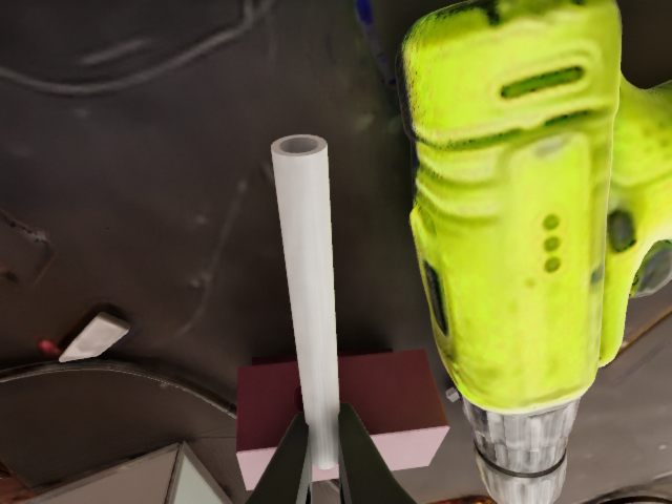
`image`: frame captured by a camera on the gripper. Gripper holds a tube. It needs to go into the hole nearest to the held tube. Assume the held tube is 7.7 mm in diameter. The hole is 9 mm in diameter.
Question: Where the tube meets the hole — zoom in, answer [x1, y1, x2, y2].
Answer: [210, 284, 430, 504]
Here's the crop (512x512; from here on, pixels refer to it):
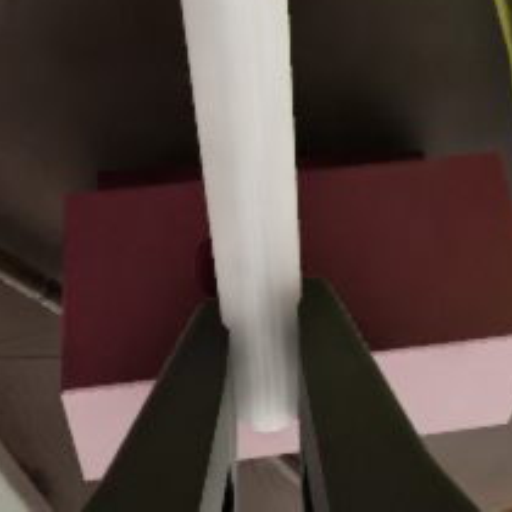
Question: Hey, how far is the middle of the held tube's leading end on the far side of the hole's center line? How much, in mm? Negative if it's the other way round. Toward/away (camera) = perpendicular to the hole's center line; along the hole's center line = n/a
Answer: -17.2
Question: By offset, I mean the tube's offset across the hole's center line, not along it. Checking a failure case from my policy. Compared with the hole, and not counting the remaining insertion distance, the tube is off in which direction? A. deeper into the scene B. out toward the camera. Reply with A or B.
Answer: B
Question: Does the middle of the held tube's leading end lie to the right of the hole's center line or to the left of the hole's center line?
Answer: Right
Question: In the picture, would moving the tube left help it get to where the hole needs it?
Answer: Yes
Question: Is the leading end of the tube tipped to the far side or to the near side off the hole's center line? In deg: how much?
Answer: 9° to the near side
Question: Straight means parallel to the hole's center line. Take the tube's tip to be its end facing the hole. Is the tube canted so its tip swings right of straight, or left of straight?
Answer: Right
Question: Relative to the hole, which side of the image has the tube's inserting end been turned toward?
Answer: Right
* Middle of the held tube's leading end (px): (268, 395)
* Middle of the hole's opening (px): (229, 265)
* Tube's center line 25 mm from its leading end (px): (255, 246)
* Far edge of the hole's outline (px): (232, 230)
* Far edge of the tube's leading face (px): (270, 361)
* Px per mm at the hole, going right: 8.3
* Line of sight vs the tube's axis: 30°
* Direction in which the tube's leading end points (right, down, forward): [0.03, 0.81, 0.59]
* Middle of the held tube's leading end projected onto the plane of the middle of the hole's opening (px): (266, 416)
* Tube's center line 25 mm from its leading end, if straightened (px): (279, 288)
